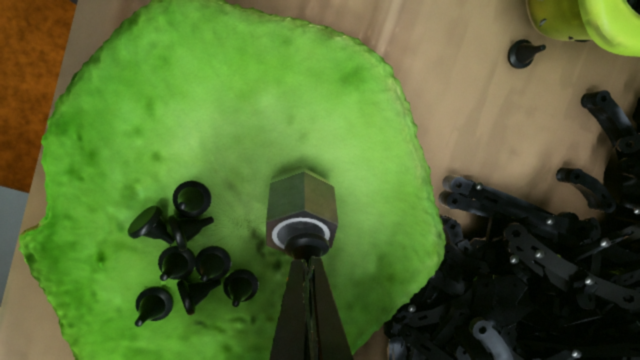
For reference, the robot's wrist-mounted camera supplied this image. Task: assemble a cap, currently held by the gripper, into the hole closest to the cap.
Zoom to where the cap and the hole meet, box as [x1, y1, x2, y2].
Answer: [250, 180, 370, 300]
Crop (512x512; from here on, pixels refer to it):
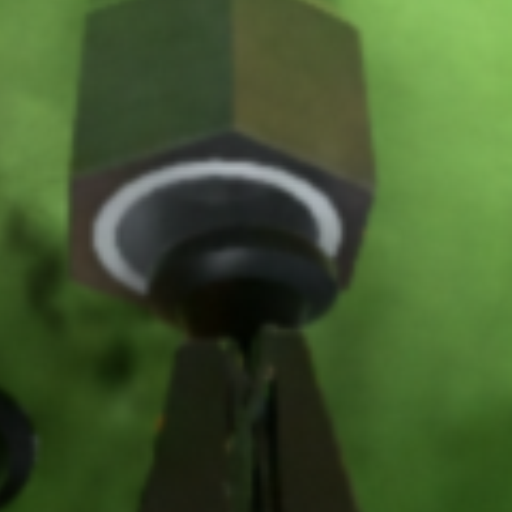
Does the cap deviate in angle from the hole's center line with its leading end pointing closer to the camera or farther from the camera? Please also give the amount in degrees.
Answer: closer, 5 degrees
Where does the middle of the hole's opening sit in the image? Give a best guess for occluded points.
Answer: (218, 238)
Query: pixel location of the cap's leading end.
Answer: (241, 267)
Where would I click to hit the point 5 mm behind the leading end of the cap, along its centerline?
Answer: (243, 323)
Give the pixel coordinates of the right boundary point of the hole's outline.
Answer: (320, 236)
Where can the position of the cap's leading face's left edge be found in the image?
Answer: (146, 270)
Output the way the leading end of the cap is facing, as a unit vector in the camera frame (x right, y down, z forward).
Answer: [-0.05, -0.76, 0.65]
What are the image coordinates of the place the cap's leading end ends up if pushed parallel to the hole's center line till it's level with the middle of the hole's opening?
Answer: (241, 239)
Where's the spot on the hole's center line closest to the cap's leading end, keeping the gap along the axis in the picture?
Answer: (218, 267)
